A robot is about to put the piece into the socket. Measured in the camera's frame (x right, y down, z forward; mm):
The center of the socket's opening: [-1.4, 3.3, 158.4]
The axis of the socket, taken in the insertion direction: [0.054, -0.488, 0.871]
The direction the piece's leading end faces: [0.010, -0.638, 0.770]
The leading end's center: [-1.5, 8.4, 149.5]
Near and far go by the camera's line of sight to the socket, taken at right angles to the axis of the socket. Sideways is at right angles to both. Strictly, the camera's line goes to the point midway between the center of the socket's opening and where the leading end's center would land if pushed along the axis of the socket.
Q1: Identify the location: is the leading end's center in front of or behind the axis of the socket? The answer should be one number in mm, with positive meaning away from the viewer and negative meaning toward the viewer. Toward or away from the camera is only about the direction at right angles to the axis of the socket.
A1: 0.1
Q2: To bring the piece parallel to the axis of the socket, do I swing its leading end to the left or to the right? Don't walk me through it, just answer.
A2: right
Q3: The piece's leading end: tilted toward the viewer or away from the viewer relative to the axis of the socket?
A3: toward
